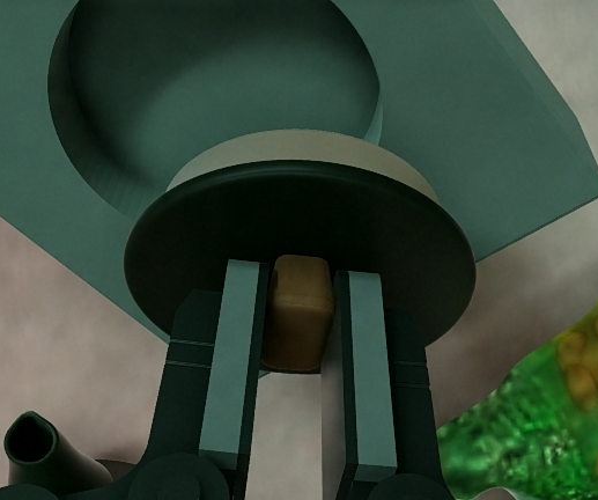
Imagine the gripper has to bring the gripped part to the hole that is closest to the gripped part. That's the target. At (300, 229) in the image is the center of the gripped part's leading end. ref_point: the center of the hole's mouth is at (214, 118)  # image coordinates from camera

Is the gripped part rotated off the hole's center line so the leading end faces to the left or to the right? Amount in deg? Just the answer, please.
left, 2°
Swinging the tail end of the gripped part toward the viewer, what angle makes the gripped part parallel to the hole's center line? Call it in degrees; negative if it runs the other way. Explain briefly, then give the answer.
If it were straight, the gripped part would be seen about 39° from end-on
It's seen about 51° from end-on
Its tail end leans 51 - 39 = 12° away from the viewer, so its leading end points toward the viewer
Answer: 12
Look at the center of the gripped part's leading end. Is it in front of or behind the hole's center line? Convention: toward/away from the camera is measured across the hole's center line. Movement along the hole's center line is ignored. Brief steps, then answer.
Leading end at (300, 229), hole at (214, 118)
Gap along the axis ≈ 20.2 mm
Pushed straight in, it lands at (305, 167)
Its miss has a component of 33.4 px away from the viewer
Scale that way ≈ 4.25 px/mm
Offset = 33.4 / 4.25 = 7.9 mm
Answer: behind
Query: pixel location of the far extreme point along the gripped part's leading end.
(281, 305)
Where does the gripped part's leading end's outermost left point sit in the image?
(160, 211)
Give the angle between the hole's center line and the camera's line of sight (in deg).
32°
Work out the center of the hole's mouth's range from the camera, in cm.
15.6 cm
